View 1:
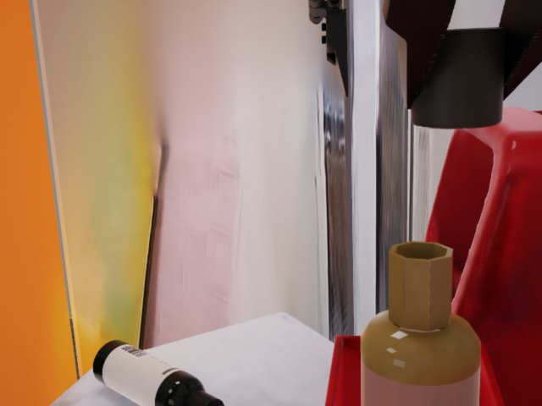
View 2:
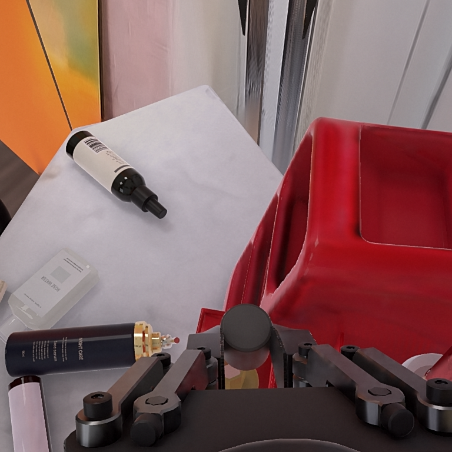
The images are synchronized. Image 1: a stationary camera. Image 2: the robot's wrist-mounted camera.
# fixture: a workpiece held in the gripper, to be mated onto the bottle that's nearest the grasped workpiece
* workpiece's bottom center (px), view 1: (455, 123)
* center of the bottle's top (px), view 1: (420, 250)
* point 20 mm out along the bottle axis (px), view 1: (421, 178)
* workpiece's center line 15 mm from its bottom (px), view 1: (456, 62)
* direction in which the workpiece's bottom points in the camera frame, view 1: [0.05, 0.97, 0.24]
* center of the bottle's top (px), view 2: (228, 364)
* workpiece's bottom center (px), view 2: (245, 347)
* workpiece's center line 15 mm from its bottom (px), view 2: (245, 334)
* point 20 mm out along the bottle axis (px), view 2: (228, 350)
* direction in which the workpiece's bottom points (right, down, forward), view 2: [0.01, 0.58, 0.82]
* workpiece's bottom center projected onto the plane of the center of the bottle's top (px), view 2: (243, 373)
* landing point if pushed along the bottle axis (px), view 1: (452, 255)
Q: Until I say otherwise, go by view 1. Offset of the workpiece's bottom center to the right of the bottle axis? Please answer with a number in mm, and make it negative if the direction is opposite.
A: +8.3
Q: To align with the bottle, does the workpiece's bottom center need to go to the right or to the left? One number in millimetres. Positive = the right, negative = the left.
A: -8.3
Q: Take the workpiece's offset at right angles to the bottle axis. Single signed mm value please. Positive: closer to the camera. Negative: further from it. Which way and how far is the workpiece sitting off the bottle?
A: 2.6
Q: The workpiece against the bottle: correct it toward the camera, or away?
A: away
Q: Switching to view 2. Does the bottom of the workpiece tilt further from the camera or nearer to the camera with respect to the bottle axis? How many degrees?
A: 0 deg
